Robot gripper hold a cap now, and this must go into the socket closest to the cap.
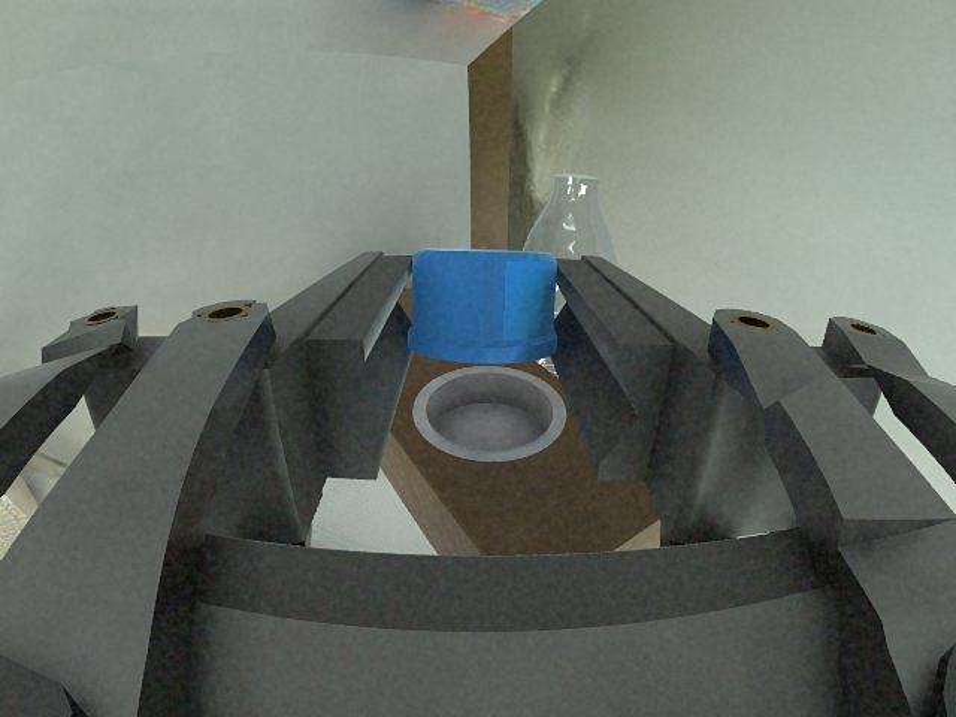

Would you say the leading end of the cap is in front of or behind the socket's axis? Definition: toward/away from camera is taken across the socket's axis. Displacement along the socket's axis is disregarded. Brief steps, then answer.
Leading end at [482, 345], socket at [489, 407]
Gap along the axis ≈ 32.9 mm
Pushed straight in, it lands at [479, 453]
Its miss has a component of 46.2 px toward the viewer
Scale that way ≈ 2.35 px/mm
Offset = 46.2 / 2.35 = 19.7 mm
=> in front
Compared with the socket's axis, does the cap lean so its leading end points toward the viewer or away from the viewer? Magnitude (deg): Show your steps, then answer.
If it were straight, the cap would be seen about 59° from end-on
It's seen about 78° from end-on
Its rear end leans 78 - 59 = 19° away from the viewer, so its leading end points toward the viewer
=> 19 degrees toward
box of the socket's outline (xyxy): [425, 372, 553, 451]
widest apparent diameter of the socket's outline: 127 px
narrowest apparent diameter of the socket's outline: 78 px
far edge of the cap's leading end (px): [483, 331]
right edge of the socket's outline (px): [553, 409]
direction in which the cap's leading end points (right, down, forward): [-0.03, 0.97, 0.24]
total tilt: 18 degrees
